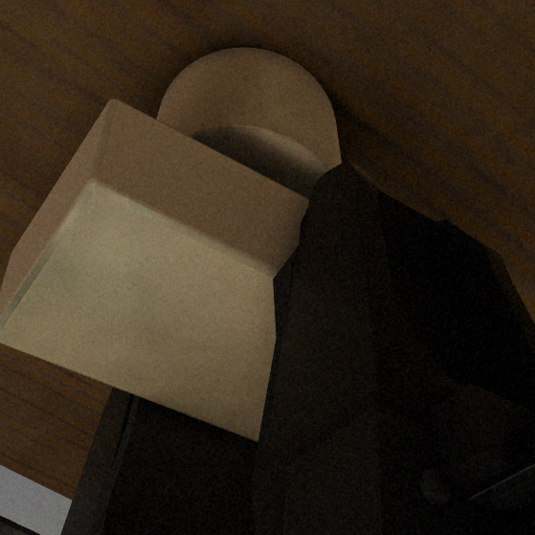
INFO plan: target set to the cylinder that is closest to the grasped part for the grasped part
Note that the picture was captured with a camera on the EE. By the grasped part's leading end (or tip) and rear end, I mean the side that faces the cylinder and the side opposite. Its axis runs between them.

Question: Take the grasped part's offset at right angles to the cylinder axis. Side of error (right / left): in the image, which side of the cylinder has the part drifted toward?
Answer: Right
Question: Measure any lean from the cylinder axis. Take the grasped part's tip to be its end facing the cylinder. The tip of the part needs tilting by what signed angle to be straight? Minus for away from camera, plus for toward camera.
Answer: -13°
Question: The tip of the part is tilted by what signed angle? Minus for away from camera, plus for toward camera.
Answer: +13°
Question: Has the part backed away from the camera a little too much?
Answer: Yes
